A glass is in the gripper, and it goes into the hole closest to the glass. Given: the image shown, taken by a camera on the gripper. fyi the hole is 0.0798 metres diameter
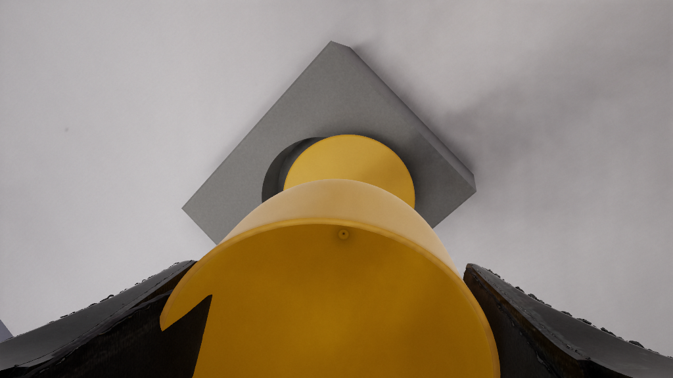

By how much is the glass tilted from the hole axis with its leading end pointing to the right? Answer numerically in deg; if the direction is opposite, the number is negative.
-10
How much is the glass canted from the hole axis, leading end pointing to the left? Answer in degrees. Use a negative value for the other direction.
+10
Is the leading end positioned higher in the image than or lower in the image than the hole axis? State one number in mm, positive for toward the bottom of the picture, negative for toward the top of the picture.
-5.6
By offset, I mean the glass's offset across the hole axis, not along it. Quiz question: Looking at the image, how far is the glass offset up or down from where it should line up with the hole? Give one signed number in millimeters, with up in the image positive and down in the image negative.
+5.6 mm
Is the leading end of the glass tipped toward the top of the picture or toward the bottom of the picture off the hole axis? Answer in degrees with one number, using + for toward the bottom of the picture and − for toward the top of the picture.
-1
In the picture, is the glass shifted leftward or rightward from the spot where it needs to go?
It's shifted rightward.
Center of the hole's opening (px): (323, 202)
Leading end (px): (348, 199)
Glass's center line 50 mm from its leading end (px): (344, 227)
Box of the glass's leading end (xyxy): [283, 134, 414, 261]
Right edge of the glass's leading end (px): (414, 200)
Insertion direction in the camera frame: [0.24, -0.21, 0.95]
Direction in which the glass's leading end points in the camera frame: [0.06, -0.24, 0.97]
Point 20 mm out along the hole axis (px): (313, 211)
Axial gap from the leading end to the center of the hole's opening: 11.7 mm
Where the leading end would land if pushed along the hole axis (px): (352, 195)
